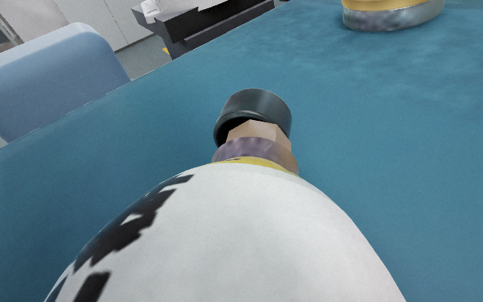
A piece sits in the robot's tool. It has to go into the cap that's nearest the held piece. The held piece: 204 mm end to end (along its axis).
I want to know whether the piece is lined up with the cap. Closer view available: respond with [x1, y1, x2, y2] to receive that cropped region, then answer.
[120, 42, 380, 302]
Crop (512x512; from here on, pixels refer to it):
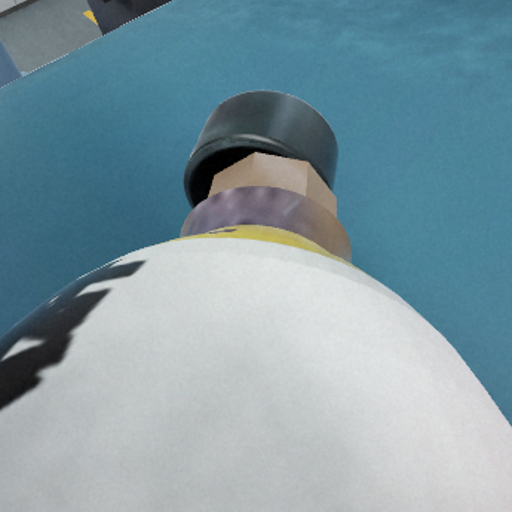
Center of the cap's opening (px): (254, 200)
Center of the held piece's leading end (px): (271, 205)
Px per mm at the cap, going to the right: 5.1
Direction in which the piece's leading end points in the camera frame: [0.14, -0.65, 0.74]
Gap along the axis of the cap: 2.0 mm
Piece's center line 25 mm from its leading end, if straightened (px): (242, 316)
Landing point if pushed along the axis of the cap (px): (273, 198)
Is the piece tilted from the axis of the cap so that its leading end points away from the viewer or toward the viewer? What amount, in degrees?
6 deg away
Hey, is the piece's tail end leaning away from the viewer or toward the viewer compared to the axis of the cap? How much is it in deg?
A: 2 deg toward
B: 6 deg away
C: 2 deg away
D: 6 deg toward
D
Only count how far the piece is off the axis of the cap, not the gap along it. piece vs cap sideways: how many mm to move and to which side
3.4 mm, left
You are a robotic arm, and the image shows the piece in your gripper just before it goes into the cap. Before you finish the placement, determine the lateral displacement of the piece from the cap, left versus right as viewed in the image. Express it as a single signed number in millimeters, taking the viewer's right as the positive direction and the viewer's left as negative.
+3.4 mm
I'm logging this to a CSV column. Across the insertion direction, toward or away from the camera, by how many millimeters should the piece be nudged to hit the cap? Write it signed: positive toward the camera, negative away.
-2.0
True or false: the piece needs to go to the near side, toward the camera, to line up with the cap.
False
